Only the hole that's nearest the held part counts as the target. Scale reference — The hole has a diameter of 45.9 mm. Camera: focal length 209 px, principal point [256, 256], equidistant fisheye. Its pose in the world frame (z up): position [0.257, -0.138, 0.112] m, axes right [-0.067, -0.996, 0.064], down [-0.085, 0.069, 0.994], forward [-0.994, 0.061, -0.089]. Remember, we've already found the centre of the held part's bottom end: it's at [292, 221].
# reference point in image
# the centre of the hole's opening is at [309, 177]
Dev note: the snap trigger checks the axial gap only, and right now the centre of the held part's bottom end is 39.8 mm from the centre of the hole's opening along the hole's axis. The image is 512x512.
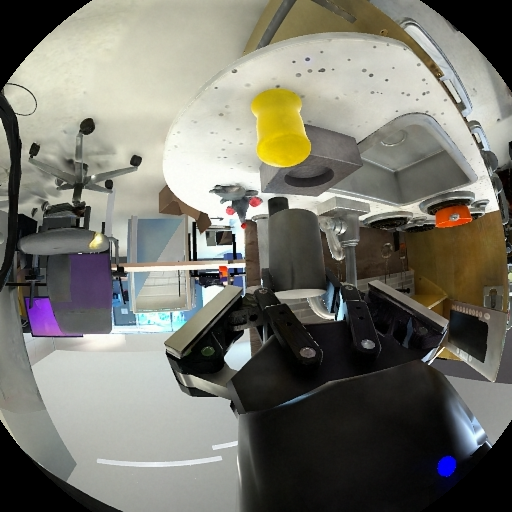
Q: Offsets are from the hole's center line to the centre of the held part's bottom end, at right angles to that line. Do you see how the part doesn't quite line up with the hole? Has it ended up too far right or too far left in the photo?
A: It's ended up too far left.
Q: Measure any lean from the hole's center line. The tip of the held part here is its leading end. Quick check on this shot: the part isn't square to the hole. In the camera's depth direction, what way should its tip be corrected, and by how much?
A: Toward the camera, 15.3°
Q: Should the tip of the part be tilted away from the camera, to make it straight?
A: No
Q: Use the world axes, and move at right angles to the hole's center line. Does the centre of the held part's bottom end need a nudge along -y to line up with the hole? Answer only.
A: Yes
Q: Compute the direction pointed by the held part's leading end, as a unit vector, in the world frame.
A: [-0.26, -0.03, -0.96]
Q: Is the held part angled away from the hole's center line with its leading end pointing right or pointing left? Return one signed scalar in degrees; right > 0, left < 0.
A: -1.0
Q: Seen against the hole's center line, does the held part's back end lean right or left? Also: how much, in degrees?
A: Right, 1.0°
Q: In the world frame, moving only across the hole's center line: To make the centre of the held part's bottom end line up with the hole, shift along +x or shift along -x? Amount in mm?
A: +x, 2.6 mm
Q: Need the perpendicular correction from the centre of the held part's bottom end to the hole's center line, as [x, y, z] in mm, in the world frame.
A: [2.6, -19.2, 0.0]
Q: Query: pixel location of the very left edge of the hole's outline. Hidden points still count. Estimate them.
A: [284, 180]
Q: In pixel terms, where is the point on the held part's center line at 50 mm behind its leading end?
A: [297, 279]
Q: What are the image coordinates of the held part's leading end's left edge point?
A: [267, 224]
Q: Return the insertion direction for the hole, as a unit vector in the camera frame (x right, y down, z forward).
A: [-0.06, -0.99, 0.09]
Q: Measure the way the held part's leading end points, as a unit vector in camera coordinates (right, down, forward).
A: [-0.01, -0.94, 0.35]
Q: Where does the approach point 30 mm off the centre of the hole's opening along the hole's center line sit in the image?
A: [314, 208]
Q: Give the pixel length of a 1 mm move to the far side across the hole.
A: 0.5
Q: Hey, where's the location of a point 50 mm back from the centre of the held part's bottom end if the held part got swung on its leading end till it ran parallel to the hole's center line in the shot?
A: [297, 281]
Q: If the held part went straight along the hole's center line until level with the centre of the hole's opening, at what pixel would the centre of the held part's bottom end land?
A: [287, 179]
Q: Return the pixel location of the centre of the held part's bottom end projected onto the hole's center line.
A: [315, 219]
